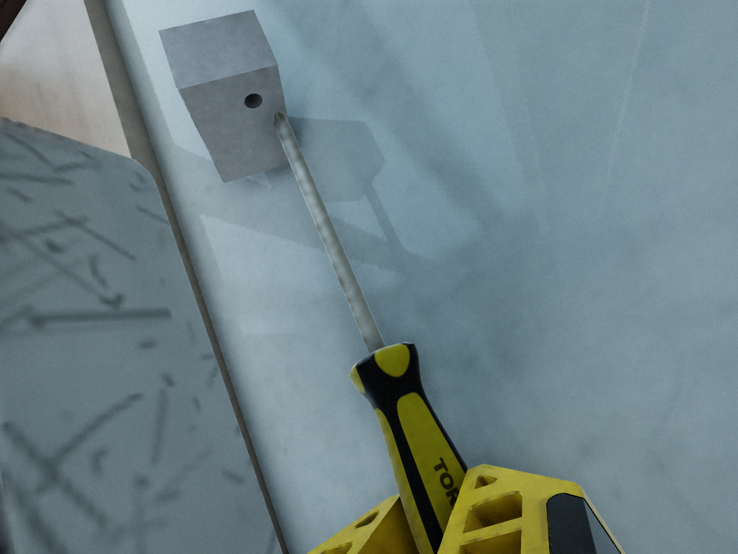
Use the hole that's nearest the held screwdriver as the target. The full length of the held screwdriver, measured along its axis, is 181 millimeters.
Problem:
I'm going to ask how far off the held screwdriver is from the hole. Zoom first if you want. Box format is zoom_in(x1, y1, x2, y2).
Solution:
zoom_in(210, 80, 330, 200)
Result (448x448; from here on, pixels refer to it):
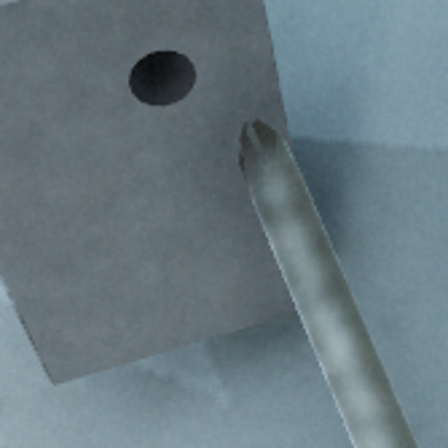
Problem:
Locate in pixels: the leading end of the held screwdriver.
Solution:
(250, 125)
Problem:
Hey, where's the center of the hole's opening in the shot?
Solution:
(162, 78)
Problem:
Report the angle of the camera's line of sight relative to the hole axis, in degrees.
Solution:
44°
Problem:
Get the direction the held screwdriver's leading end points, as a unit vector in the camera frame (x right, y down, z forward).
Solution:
[-0.39, -0.87, 0.31]
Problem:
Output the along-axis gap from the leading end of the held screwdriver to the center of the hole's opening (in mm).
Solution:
5.4 mm
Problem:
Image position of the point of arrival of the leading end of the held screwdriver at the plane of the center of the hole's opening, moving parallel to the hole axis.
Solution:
(233, 83)
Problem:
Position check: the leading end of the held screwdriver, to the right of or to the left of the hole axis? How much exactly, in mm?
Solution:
Right, 6.0 mm
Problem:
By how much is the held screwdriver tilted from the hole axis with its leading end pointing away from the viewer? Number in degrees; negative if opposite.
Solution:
-1
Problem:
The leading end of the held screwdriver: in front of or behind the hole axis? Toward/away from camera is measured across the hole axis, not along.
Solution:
Behind
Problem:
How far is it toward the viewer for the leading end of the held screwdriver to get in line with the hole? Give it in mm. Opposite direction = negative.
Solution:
3.4
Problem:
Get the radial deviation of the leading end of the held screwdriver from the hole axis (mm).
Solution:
6.9 mm
